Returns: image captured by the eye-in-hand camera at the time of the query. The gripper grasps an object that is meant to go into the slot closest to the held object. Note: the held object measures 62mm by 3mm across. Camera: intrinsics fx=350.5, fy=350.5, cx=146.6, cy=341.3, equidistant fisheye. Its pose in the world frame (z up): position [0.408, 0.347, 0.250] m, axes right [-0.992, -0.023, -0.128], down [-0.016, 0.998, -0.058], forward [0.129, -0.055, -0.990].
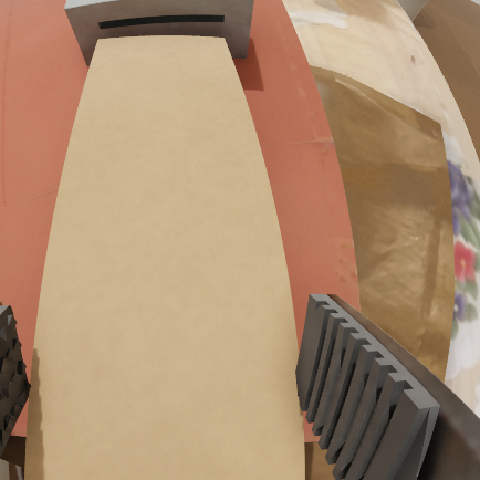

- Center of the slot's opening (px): (160, 19)
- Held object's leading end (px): (161, 38)
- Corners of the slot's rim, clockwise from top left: (97, 22), (224, 15), (224, 22), (100, 29)
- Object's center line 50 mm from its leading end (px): (162, 84)
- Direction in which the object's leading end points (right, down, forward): [0.02, -0.96, 0.30]
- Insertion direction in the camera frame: [0.02, -1.00, 0.05]
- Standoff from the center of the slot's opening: 14.1 mm

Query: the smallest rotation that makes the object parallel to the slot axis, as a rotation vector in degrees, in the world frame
[-14, 0, -2]

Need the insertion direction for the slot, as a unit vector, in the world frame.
[0.00, -1.00, 0.00]

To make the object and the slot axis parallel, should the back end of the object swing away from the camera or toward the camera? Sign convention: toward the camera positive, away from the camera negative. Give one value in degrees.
-14.1

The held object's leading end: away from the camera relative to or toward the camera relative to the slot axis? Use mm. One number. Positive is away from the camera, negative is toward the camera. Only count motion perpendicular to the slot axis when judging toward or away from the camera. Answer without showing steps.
2.8

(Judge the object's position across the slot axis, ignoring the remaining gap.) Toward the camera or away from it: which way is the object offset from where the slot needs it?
Away

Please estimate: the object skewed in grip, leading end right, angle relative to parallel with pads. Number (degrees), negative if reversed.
1.4

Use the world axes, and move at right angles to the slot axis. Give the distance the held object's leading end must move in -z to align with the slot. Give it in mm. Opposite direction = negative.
-2.8

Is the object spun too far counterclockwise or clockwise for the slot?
Clockwise

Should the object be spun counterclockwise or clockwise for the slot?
Counterclockwise
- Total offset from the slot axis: 2.9 mm
